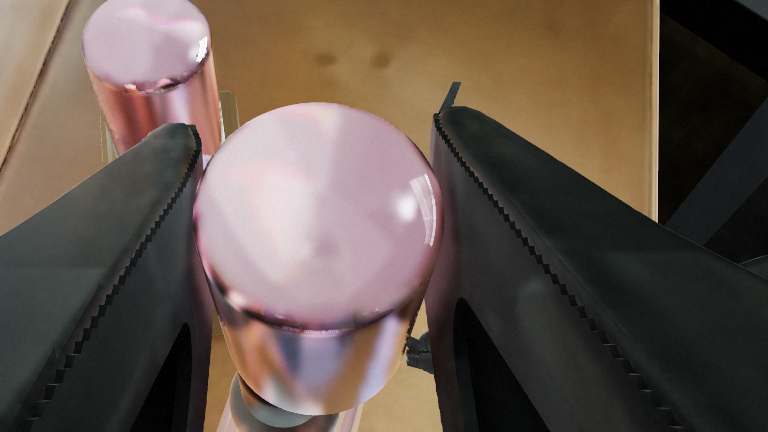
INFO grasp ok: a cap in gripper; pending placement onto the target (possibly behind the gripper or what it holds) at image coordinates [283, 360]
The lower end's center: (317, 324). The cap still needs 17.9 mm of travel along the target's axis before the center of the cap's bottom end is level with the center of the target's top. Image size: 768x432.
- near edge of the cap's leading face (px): (318, 416)
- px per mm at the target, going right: 8.2
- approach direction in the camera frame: [-0.08, 0.46, 0.88]
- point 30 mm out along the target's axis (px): (279, 258)
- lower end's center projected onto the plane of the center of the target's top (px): (315, 376)
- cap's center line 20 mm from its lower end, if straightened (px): (322, 241)
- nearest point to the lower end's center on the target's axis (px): (281, 306)
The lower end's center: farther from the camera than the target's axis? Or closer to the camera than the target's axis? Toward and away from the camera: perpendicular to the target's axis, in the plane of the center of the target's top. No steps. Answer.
closer
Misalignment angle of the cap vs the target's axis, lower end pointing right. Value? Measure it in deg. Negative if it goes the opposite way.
1
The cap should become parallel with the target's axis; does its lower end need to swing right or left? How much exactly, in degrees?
1 degree left
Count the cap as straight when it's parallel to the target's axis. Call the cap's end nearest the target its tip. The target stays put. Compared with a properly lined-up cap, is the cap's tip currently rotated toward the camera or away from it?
The tip is rotated 4° away from the camera.
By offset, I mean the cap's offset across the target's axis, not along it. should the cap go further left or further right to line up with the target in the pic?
further left
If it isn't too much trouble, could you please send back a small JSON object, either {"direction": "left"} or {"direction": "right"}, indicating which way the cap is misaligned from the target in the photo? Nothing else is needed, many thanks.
{"direction": "right"}
